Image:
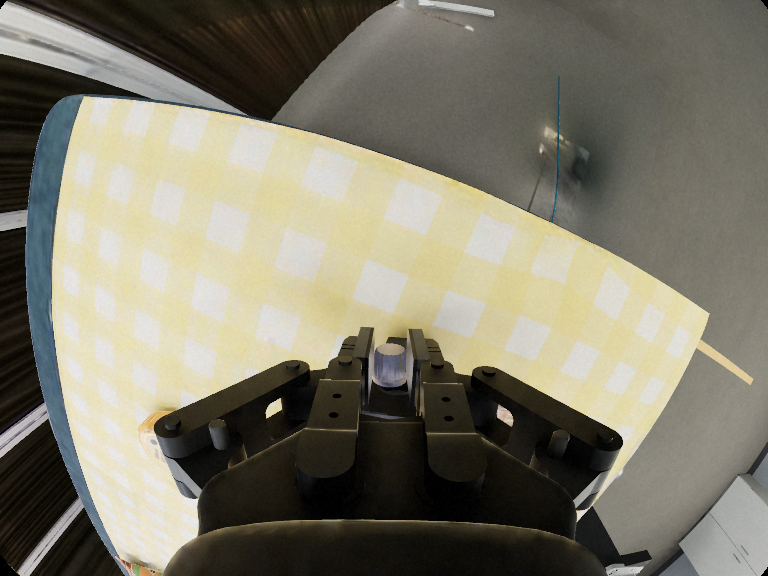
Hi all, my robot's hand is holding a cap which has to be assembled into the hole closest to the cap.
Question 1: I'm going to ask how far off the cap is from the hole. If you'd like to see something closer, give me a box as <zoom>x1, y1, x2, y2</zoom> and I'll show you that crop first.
<zoom>340, 330, 440, 430</zoom>
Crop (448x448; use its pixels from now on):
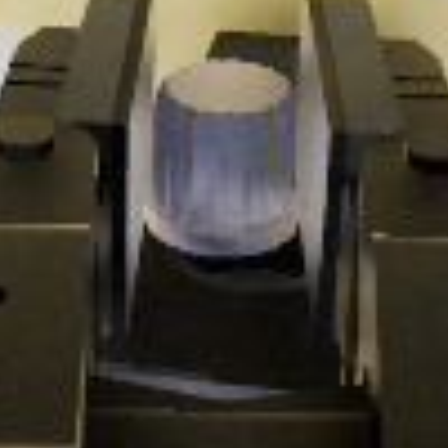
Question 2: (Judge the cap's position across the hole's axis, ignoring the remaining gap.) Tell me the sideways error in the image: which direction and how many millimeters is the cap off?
Left, 4 mm
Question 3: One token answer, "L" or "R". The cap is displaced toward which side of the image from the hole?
L
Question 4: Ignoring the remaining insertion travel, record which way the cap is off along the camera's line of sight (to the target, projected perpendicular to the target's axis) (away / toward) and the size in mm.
Away, 2 mm
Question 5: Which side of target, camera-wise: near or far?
Far.
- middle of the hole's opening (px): (256, 239)
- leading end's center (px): (222, 217)
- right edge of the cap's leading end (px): (298, 219)
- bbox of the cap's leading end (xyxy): [145, 180, 298, 256]
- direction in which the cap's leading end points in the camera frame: [-0.03, 0.97, 0.25]
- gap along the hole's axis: 2 mm
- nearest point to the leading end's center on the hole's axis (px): (257, 225)
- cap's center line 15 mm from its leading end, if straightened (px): (224, 96)
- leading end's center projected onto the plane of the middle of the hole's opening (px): (221, 230)
